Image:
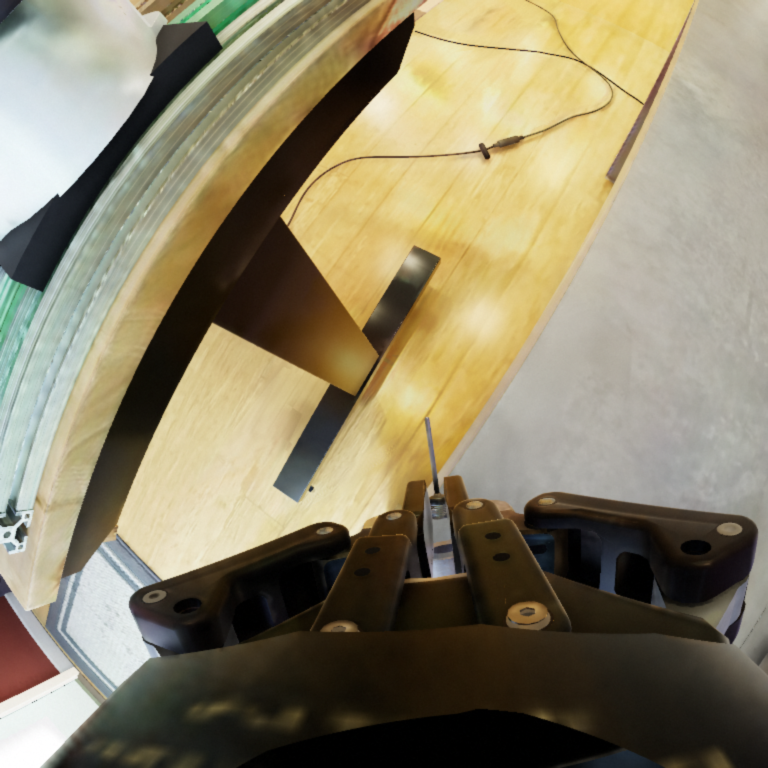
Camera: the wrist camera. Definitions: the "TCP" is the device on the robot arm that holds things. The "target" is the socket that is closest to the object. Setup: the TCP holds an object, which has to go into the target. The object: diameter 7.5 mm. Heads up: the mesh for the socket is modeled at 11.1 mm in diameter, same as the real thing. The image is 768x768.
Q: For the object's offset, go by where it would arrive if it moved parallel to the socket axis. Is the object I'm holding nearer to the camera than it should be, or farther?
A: It's farther than it should be.
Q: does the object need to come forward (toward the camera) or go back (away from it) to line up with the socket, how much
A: forward, 5.4 mm
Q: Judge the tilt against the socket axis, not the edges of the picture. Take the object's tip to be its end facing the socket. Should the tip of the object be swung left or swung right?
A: It should be swung right.
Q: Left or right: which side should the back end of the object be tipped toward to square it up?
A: Left
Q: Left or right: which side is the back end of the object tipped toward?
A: Right
